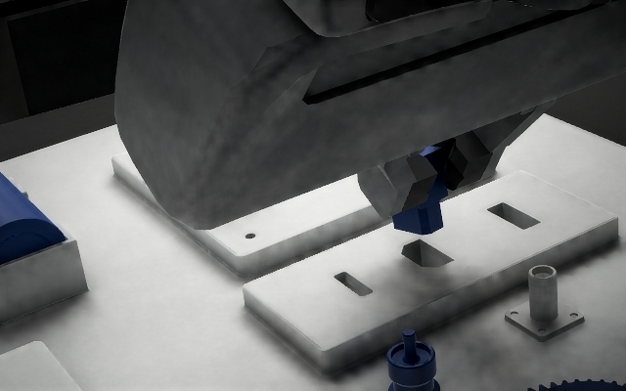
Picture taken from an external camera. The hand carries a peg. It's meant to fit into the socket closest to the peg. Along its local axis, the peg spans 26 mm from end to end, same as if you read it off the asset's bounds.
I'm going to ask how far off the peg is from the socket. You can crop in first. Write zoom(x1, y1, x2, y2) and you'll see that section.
zoom(360, 180, 480, 300)
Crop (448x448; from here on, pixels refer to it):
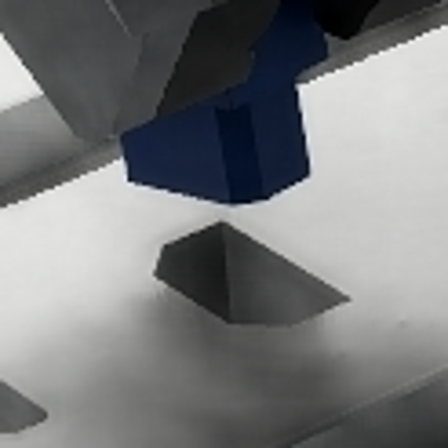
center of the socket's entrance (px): x=239, y=278
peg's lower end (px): x=211, y=176
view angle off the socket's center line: 60°
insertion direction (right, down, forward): [0.12, 0.88, 0.45]
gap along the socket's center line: 0.0094 m
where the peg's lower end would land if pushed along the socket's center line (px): x=219, y=271
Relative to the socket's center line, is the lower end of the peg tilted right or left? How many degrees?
right, 4°
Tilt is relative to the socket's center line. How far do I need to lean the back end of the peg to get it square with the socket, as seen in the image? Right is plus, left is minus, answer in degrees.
4°
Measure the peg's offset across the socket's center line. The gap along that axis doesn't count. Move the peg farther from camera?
No
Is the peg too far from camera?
Yes
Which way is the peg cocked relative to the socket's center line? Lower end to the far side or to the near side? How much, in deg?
near side, 7°
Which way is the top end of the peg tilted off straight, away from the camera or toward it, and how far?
Away from the camera, 7 degrees
